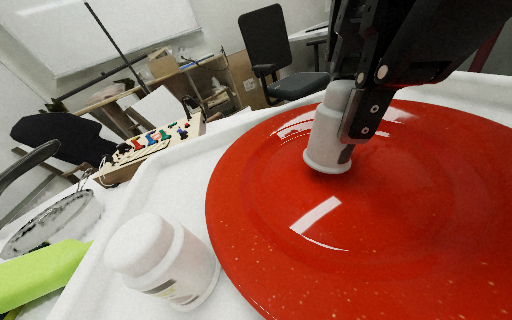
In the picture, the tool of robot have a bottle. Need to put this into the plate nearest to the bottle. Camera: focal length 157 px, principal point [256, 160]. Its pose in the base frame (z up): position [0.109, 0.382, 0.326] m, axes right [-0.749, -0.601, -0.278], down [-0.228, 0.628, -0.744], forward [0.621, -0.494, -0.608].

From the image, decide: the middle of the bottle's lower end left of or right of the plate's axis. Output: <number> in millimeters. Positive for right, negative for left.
-3.8
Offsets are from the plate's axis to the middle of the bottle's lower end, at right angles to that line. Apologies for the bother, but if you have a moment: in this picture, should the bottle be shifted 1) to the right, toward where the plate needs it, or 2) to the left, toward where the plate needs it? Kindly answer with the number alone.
1
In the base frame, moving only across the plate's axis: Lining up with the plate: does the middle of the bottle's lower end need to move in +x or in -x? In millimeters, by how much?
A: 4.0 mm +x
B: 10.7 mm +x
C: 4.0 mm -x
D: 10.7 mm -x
C
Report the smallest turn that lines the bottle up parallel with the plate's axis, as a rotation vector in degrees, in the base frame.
[-10, 11, 0]
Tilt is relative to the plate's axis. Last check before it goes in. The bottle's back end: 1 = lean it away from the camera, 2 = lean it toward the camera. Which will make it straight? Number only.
2
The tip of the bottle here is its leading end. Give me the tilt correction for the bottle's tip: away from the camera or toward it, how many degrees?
Away from the camera, 6°
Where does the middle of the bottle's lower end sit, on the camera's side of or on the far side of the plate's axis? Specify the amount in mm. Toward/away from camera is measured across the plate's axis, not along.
far side, 1.2 mm
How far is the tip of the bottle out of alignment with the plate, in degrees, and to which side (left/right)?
14 degrees, left
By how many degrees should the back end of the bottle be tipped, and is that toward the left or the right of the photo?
14°, toward the left.
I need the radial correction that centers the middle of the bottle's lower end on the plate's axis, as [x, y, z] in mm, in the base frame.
[-4.0, -0.1, 0.0]
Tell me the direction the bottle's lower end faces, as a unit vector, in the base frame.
[0.19, 0.18, -0.96]
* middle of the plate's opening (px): [329, 164]
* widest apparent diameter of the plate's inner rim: 244 px
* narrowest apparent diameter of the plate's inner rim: 157 px
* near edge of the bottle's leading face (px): [325, 173]
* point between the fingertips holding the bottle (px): [340, 129]
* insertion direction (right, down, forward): [0.28, 0.74, 0.61]
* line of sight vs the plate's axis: 47 degrees
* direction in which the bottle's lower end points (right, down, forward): [0.02, 0.78, 0.62]
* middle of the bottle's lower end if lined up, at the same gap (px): [329, 159]
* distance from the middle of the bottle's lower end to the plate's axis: 4.0 mm
